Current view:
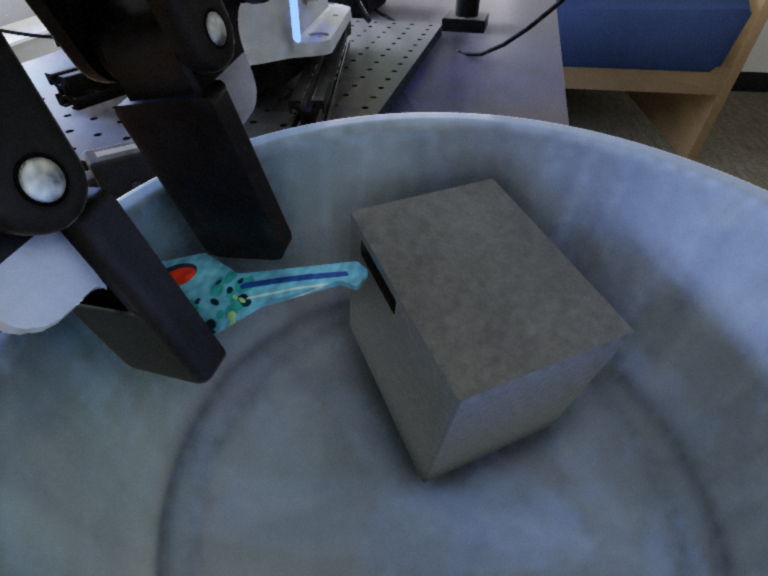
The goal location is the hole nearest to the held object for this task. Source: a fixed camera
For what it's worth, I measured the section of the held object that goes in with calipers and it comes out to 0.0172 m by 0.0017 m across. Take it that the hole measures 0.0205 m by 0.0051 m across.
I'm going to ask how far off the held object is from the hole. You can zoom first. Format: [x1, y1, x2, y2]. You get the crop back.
[150, 90, 470, 410]
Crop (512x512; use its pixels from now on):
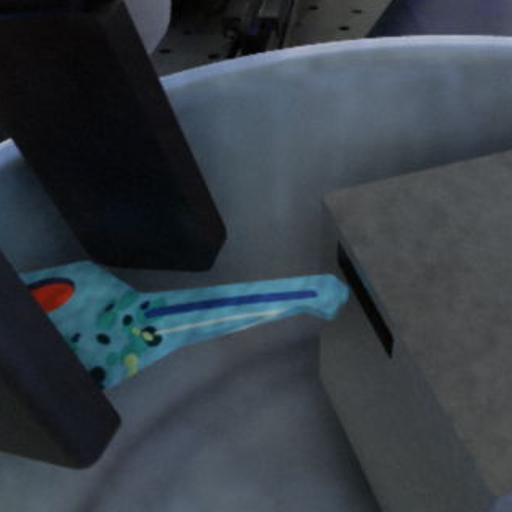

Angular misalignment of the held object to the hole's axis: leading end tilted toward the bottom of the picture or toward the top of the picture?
Down

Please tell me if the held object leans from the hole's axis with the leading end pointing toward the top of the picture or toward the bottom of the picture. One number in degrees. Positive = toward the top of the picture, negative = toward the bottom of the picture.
-6

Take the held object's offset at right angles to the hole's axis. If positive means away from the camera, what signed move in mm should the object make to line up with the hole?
-1.7 mm

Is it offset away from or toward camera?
Away

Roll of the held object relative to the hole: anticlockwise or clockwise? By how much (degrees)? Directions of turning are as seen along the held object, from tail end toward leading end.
Clockwise, 1°

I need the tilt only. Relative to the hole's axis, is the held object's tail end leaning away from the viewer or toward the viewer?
Away

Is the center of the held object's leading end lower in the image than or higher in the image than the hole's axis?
Higher

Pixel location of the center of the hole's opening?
(363, 297)

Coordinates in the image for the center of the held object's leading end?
(348, 289)

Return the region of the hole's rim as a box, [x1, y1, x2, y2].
[336, 238, 394, 360]

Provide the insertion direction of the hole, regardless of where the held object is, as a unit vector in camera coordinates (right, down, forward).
[0.91, -0.27, 0.30]

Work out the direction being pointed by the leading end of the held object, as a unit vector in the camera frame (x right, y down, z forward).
[0.95, -0.17, 0.25]

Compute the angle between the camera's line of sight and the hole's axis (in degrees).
73°

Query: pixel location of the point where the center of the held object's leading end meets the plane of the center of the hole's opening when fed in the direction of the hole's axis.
(357, 287)
